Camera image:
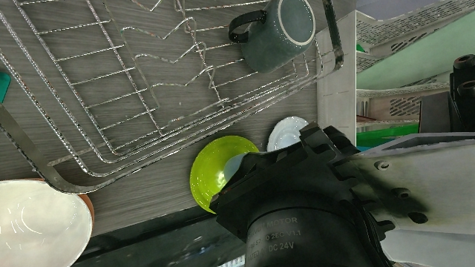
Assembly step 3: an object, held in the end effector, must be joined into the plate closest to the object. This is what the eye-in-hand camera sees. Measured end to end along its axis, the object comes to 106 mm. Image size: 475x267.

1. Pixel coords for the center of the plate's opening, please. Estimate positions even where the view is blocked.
[231, 175]
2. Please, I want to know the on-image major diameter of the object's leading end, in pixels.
28
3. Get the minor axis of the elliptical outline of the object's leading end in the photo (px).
25
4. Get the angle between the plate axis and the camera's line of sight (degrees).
29
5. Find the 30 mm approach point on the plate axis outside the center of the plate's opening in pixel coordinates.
[237, 180]
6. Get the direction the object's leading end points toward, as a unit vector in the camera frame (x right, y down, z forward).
[-0.43, 0.07, 0.90]
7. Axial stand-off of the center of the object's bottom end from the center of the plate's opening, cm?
Hard to tell from this far: roughly 0.00 to 1.90 cm. A closer look would help.
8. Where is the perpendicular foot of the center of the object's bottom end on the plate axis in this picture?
[232, 176]
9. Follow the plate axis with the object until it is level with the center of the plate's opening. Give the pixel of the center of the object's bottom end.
[234, 169]
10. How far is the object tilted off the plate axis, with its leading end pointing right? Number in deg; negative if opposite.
-1
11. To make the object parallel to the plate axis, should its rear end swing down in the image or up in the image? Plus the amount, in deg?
7° down
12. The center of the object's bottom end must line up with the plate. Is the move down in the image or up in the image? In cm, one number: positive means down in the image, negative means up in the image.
0.98
